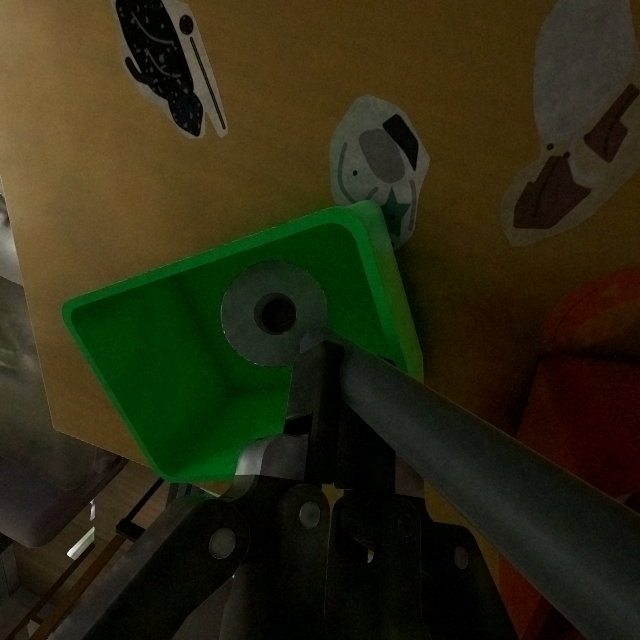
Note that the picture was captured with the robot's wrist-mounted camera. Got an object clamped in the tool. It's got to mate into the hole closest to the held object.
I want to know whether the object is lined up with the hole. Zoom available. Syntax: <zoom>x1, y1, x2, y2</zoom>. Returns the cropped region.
<zoom>250, 250, 440, 440</zoom>
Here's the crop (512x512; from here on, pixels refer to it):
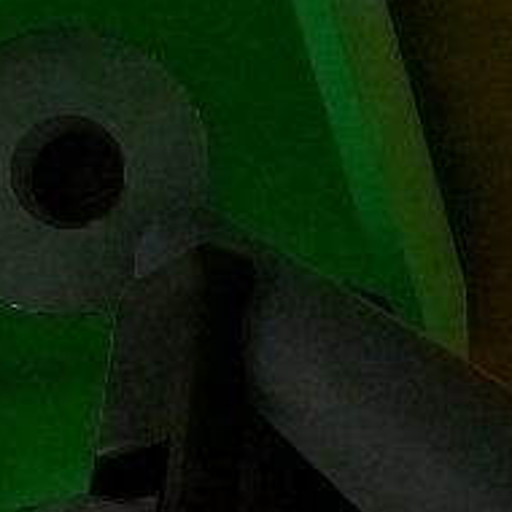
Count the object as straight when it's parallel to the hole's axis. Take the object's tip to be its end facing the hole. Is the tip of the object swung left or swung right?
It's swung left.
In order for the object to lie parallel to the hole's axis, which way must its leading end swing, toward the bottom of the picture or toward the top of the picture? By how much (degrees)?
13.3 deg down
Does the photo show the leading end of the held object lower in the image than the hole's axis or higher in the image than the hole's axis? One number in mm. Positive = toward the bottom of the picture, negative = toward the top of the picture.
+12
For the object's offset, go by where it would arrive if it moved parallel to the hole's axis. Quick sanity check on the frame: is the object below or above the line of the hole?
Below
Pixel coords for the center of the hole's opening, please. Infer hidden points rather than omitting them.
[68, 171]
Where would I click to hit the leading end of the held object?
[185, 258]
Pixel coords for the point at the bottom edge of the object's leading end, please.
[180, 313]
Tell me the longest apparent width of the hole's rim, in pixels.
117
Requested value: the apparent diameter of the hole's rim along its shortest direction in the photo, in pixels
114
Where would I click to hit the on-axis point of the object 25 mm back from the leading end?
[266, 321]
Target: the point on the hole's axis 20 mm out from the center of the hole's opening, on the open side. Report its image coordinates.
[59, 167]
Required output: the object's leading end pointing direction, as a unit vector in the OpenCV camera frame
[-0.37, -0.22, 0.90]
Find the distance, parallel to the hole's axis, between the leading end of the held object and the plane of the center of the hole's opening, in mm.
Hard to tell when looking along the axis: roughly 6 to 21 mm. A look from the side would settle it.
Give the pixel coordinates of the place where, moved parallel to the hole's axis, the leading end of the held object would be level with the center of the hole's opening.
[180, 254]
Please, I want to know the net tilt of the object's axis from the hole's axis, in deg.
22.4
